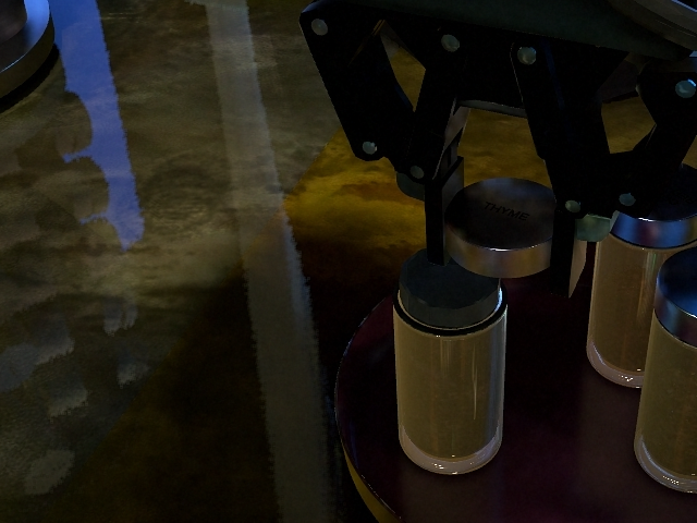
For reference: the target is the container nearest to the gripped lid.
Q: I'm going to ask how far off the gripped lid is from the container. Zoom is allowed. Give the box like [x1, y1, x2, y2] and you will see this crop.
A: [347, 140, 697, 490]
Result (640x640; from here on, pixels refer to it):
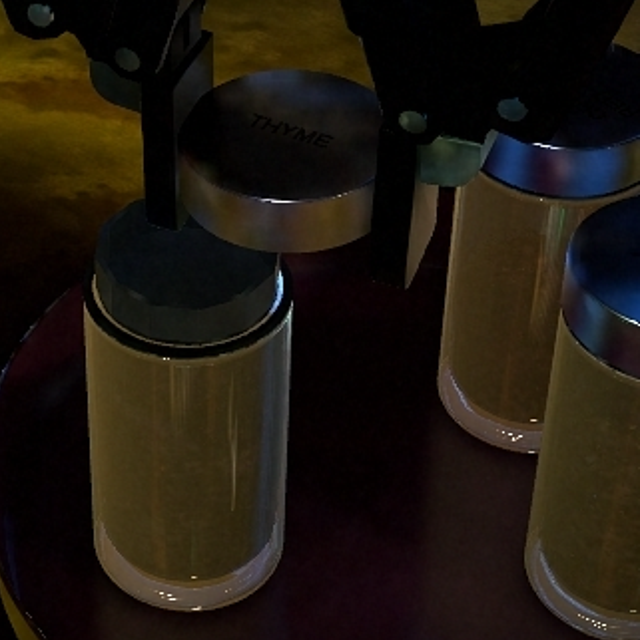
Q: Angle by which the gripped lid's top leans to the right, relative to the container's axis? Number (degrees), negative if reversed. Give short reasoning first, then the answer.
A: Bottom at (289, 182)
10 mm back along its center line: (289, 142)
If it were straight, that would be at (290, 142)
The difference has a component of 1.3 px to the left
At about 5.19 px/mm, that's 1.3 / 5.19 = 0.3 mm
Its top leans asin(0.3 / 10) = 2° that way, so its bottom points to the right
=> -2
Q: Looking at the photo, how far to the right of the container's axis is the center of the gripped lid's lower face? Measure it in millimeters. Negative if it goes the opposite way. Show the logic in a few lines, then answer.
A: Bottom at (289, 182), container at (187, 247)
Gap along the axis ≈ 15.7 mm
Pushed straight on, it lands at (287, 243)
Its miss has a component of 99.9 px to the right
Scale that way ≈ 4.98 px/mm
Offset = 99.9 / 4.98 = 20.1 mm
=> 20.1
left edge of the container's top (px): (94, 246)
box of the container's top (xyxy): [96, 190, 279, 308]
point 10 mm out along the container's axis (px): (187, 209)
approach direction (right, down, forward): [0.06, 0.77, 0.64]
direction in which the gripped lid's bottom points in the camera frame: [0.08, 0.77, 0.63]
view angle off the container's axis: 50°
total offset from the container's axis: 20.2 mm
